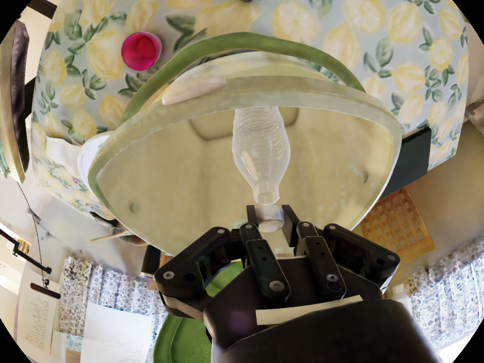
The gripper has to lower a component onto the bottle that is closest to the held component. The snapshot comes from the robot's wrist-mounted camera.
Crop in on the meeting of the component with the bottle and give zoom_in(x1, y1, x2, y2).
zoom_in(220, 150, 320, 250)
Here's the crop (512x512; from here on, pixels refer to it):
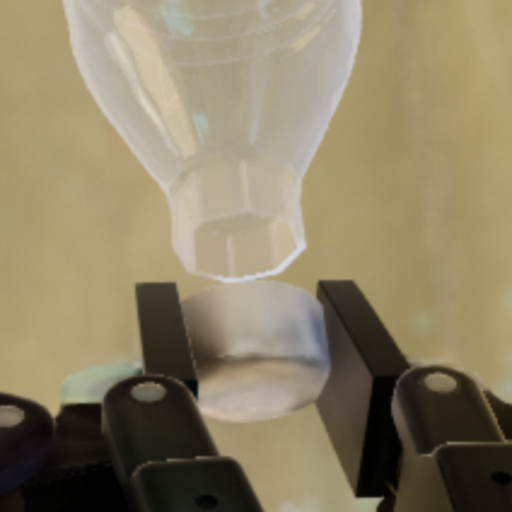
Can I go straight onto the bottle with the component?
Not yet. Shift the component 10 mm to the near side. Then guide it straight on.
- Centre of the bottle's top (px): (239, 247)
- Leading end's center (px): (244, 318)
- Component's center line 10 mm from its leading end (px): (249, 369)
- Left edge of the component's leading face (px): (164, 326)
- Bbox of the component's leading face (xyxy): [164, 276, 324, 355]
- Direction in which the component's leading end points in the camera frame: [-0.01, -0.78, 0.62]
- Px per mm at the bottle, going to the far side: 3.2
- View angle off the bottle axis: 56 degrees
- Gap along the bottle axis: 8 mm
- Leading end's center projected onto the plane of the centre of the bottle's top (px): (241, 278)
